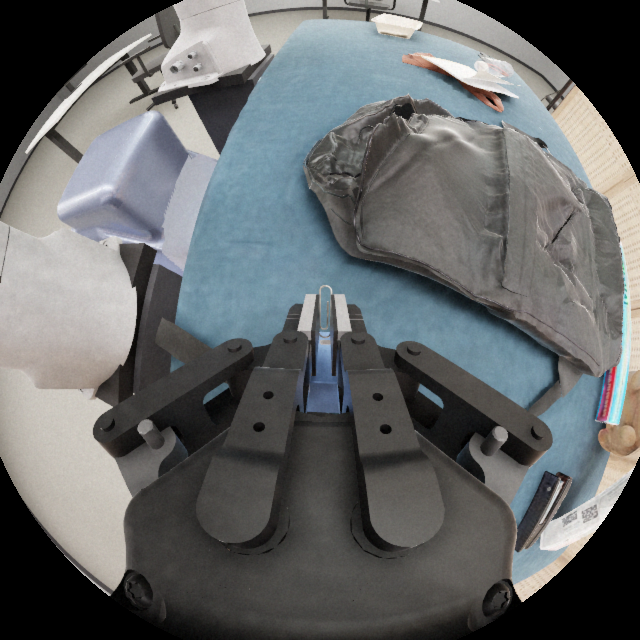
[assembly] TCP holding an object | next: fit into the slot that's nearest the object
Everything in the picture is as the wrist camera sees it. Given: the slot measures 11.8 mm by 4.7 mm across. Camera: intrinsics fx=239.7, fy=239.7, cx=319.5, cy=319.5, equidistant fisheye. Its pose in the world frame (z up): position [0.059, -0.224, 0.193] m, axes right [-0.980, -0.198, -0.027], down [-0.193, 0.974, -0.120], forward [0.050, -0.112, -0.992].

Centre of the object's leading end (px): [324, 338]
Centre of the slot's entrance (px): [330, 342]
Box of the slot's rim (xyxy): [321, 340, 340, 344]
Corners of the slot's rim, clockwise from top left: [321, 340], [340, 340], [340, 344], [321, 344]
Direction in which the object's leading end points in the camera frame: [-0.01, 0.90, 0.43]
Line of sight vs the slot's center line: 59 degrees
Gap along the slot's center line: 9.9 mm
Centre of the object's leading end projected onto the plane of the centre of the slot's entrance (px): [323, 353]
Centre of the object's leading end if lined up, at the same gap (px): [331, 328]
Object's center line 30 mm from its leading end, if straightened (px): [325, 285]
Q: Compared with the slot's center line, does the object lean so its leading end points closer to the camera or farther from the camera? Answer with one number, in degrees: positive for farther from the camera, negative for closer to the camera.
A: -1
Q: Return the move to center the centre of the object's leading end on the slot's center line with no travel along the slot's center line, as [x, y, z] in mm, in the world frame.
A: [-2.9, -7.1, -10.0]
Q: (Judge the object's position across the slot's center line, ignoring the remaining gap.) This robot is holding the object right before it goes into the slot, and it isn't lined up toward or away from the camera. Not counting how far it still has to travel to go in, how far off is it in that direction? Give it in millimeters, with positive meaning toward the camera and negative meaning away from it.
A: +11.9 mm
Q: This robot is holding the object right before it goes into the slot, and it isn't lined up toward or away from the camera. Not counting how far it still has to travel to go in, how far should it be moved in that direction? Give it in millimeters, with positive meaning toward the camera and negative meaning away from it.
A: -11.9 mm
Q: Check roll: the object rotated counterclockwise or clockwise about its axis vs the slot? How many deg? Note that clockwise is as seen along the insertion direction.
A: Unclear from this view: probably between 32 degrees clockwise and 0 degrees. A closer look or another angle would help.
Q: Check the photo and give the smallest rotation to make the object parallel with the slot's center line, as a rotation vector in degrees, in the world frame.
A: [-1, 0, 0]
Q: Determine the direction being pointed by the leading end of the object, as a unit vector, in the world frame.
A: [-0.15, 0.83, -0.53]
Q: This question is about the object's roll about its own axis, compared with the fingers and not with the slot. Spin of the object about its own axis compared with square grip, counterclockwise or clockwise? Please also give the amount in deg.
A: Hard to tell from this view: probably between 41 degrees clockwise and 9 degrees clockwise. I'd look again from closer, or from another side.
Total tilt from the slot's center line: 1 degree
